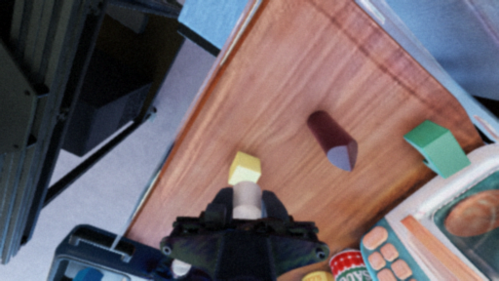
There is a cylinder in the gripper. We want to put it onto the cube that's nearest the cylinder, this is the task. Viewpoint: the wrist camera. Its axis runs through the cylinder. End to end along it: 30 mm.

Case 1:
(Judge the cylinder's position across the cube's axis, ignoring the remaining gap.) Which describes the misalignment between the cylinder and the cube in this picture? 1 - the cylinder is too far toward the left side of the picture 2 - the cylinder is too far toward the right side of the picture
2

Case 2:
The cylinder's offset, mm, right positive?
2.3 mm

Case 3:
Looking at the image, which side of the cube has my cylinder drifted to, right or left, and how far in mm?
Right, 2.3 mm

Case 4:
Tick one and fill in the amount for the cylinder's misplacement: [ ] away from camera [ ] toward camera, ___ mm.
Toward camera, 9.3 mm

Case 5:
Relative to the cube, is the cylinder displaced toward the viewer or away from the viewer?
Toward the viewer

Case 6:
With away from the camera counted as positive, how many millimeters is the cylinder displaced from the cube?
-9.3 mm
